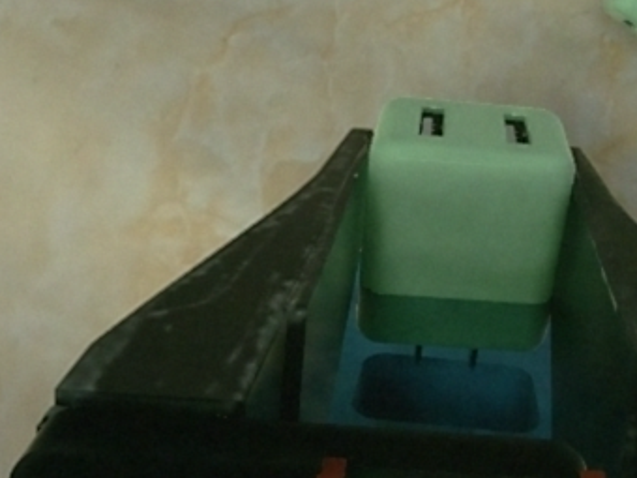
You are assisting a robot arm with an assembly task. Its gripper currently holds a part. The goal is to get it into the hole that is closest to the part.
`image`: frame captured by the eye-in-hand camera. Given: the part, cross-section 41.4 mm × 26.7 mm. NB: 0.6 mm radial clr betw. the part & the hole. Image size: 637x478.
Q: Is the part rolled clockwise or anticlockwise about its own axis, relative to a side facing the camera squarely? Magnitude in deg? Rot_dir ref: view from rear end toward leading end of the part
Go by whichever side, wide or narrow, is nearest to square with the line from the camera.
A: 5° anticlockwise

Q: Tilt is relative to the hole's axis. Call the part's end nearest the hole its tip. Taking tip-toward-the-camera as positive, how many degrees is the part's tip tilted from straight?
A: -19 degrees

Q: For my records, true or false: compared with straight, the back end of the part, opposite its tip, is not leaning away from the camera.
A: True
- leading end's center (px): (444, 362)
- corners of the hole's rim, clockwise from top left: (366, 350), (530, 367), (543, 435), (347, 416)
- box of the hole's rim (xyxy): [347, 350, 543, 435]
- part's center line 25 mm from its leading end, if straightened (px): (457, 253)
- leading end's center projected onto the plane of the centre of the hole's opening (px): (440, 392)
